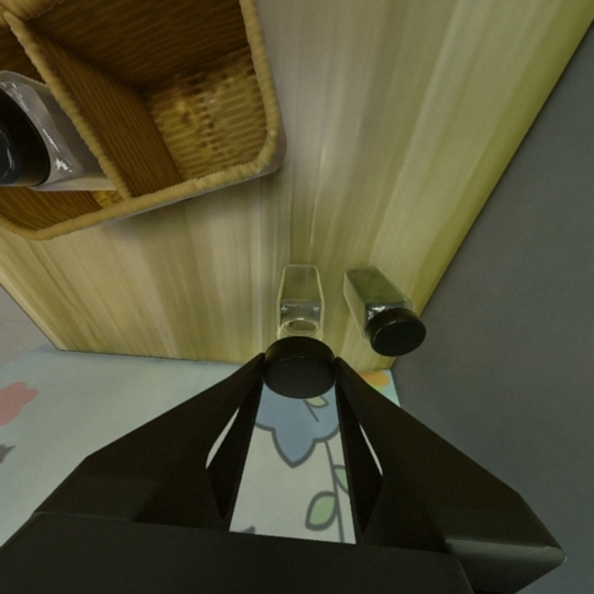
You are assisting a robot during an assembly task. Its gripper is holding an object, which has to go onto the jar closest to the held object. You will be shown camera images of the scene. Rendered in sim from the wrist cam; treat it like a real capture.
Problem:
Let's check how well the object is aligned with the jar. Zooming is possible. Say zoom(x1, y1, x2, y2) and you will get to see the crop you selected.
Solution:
zoom(240, 250, 370, 380)
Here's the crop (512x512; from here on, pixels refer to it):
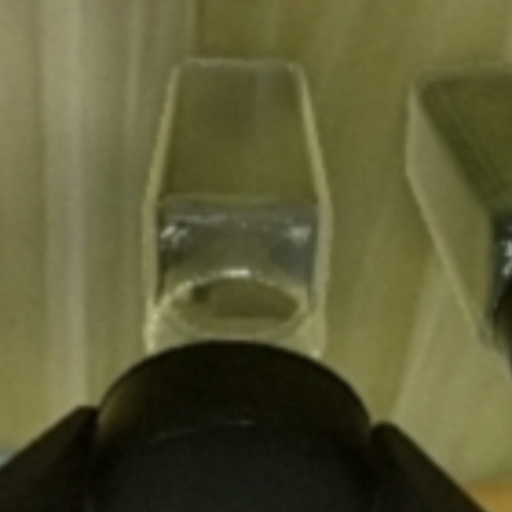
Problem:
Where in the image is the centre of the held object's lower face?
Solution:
[232, 437]
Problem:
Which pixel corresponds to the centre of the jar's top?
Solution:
[234, 341]
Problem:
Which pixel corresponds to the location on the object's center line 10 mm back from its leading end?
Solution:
[230, 494]
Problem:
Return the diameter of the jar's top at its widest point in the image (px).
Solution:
185 px
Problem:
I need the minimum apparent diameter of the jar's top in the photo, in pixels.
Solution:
136 px
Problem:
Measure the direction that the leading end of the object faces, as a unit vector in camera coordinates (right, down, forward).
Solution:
[0.04, -0.54, 0.84]
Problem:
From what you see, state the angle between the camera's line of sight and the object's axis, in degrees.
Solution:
53°
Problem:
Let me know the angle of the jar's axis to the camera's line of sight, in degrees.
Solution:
44°
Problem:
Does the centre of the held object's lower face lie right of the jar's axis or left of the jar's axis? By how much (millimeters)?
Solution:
left, 0.2 mm
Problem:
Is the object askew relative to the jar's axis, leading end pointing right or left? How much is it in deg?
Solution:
right, 1°
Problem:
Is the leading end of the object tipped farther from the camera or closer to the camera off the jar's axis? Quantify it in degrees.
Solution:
closer, 1°
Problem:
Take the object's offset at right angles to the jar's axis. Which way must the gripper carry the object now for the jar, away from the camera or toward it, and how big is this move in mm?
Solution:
Away from the camera, 9.9 mm.
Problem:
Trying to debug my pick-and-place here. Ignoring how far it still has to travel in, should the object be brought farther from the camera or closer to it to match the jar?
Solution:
Farther
